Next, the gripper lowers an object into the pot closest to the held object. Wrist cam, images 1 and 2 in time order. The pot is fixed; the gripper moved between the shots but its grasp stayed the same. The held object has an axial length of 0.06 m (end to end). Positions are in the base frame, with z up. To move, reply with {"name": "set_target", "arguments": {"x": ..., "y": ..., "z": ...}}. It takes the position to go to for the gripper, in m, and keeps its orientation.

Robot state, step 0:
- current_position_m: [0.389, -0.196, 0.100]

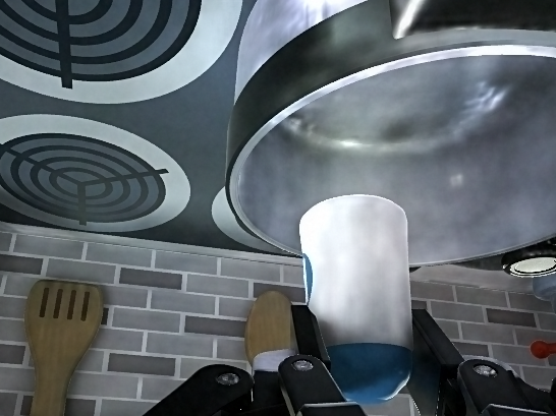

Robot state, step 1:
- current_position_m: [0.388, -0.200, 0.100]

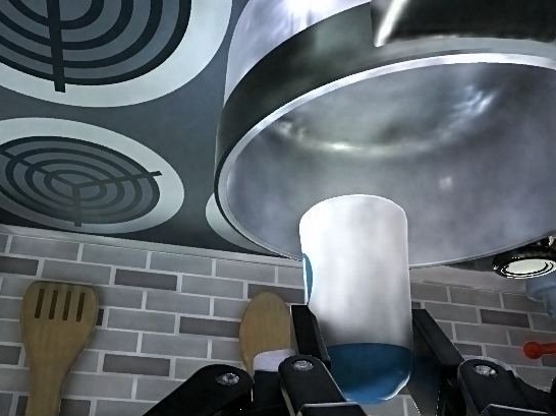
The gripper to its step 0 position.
{"name": "set_target", "arguments": {"x": 0.389, "y": -0.196, "z": 0.100}}
